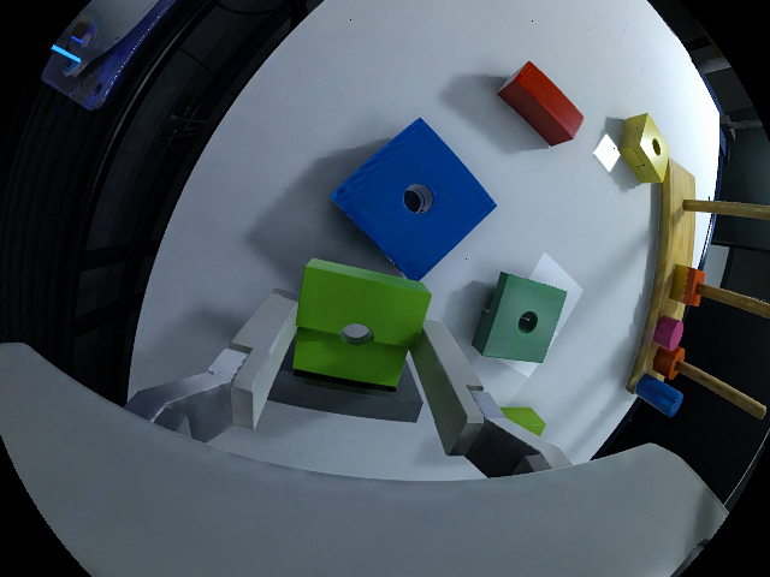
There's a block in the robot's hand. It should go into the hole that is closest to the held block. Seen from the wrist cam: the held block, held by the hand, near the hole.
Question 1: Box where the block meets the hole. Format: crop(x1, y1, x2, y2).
crop(250, 260, 440, 450)
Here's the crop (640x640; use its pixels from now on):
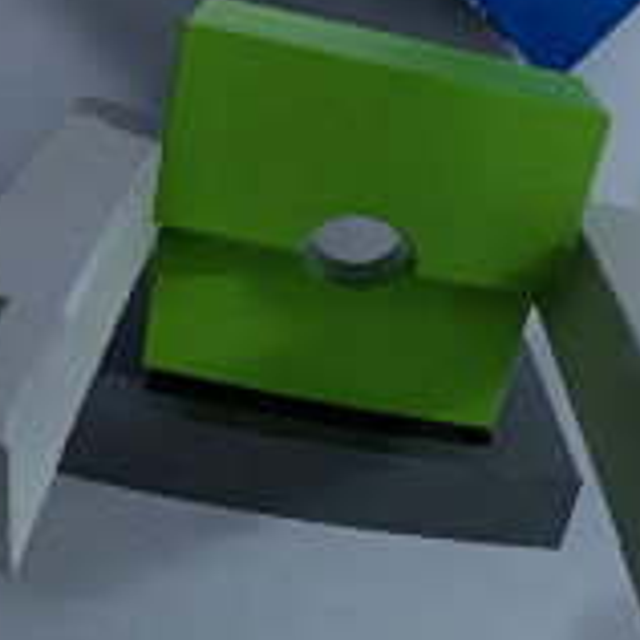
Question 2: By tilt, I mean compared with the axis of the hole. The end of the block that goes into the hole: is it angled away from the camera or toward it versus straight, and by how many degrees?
Away from the camera, 4°
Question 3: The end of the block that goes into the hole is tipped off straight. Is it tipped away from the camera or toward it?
away
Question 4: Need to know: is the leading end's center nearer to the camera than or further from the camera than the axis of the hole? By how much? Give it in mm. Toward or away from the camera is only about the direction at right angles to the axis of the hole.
0 mm
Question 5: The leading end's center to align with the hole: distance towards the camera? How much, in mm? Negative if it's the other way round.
0
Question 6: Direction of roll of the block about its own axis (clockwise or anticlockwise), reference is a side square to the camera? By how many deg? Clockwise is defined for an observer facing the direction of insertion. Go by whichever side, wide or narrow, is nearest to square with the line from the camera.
5 degrees anticlockwise
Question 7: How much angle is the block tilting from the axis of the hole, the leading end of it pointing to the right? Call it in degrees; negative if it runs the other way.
-1
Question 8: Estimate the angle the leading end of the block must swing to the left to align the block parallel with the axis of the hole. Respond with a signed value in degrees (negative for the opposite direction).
-1
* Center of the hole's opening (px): [318, 406]
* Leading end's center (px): [319, 385]
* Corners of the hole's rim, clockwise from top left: [150, 360], [485, 416], [493, 447], [138, 389]
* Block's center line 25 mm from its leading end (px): [349, 256]
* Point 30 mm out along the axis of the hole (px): [349, 247]
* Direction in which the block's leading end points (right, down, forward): [-0.24, 0.94, 0.25]
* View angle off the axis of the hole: 59 degrees
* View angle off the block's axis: 57 degrees
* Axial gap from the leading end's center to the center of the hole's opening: 4 mm
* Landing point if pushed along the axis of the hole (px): [315, 406]
